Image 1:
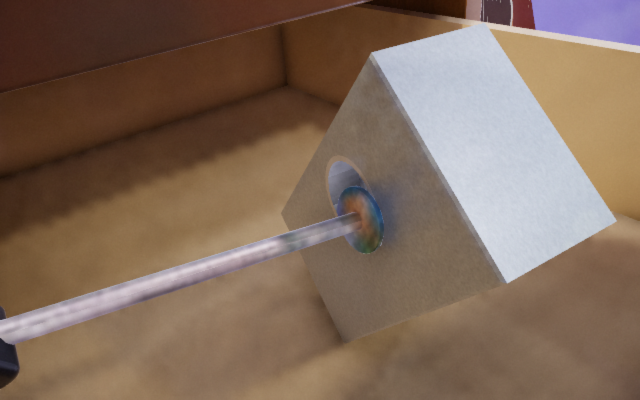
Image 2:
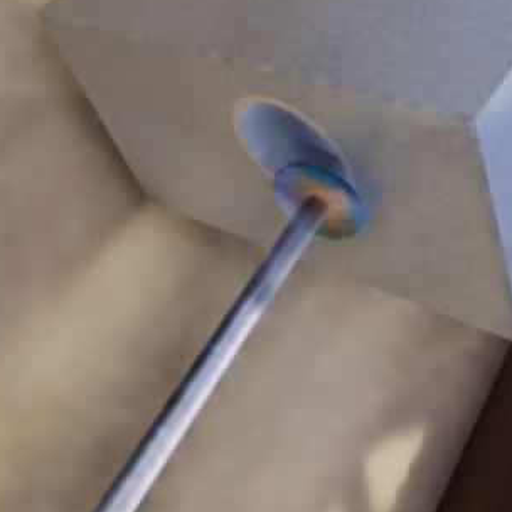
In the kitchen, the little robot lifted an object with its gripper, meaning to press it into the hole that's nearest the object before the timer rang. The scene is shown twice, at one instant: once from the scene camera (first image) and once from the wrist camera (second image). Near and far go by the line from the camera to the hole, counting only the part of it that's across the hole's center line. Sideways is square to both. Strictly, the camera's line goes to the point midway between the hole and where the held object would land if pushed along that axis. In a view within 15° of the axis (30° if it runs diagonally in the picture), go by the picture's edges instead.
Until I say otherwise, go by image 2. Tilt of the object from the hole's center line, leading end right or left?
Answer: Left
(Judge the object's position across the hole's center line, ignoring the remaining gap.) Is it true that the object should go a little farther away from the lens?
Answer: No
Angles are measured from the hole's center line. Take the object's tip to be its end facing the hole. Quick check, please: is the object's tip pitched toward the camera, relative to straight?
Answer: No
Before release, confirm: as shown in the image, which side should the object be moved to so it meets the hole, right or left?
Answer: Left
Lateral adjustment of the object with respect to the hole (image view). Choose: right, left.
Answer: Left
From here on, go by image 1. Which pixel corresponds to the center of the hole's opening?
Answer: (350, 201)
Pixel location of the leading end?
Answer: (362, 219)
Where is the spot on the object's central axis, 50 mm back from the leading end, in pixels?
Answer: (186, 275)
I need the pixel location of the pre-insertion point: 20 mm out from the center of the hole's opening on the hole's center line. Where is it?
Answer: (290, 225)
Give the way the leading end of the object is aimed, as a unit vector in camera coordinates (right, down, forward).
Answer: [0.83, -0.23, 0.51]
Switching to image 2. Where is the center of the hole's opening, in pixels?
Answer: (292, 153)
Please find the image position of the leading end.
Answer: (321, 197)
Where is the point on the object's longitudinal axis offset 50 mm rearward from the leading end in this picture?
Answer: (172, 421)
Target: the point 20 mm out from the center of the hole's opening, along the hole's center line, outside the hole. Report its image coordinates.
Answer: (226, 230)
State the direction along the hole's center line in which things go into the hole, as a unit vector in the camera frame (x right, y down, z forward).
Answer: [0.54, -0.69, 0.48]
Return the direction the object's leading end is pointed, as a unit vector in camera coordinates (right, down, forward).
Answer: [0.44, -0.68, 0.58]
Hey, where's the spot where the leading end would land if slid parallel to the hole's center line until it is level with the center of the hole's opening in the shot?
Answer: (328, 188)
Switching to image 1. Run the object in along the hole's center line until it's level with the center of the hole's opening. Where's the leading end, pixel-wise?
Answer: (369, 216)
